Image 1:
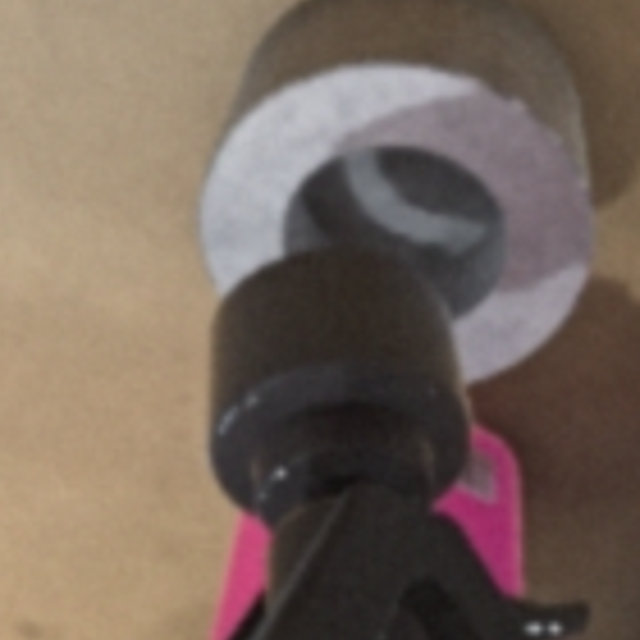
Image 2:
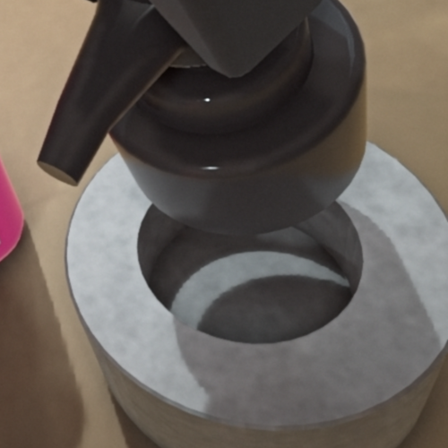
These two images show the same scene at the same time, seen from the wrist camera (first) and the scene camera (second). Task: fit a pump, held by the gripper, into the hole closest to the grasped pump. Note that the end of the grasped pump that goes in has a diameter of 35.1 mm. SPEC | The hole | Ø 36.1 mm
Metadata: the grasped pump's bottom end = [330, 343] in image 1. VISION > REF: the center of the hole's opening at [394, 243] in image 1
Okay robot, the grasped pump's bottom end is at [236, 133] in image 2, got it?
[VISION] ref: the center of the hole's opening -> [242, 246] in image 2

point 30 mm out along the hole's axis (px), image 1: [380, 366]
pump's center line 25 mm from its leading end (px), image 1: [343, 475]
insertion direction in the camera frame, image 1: [0.05, -0.52, 0.85]
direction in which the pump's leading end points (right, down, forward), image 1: [-0.11, -0.59, 0.80]
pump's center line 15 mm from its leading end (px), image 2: [223, 86]
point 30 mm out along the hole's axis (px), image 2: [238, 150]
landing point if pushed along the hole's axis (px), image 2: [240, 210]
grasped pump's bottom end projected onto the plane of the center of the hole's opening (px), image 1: [347, 248]
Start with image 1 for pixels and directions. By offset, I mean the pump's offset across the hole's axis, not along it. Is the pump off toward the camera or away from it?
away
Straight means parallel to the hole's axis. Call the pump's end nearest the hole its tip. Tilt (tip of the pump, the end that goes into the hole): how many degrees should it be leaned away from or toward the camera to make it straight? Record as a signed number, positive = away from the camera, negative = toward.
3°
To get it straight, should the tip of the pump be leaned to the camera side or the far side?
Lean it 3° to the far side.
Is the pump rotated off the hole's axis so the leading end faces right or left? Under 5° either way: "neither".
left
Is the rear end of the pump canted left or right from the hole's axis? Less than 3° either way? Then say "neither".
right
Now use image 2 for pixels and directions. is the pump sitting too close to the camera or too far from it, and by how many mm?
too far from the camera, 7.6 mm
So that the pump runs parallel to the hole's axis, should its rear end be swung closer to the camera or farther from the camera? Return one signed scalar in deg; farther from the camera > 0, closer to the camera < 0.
9
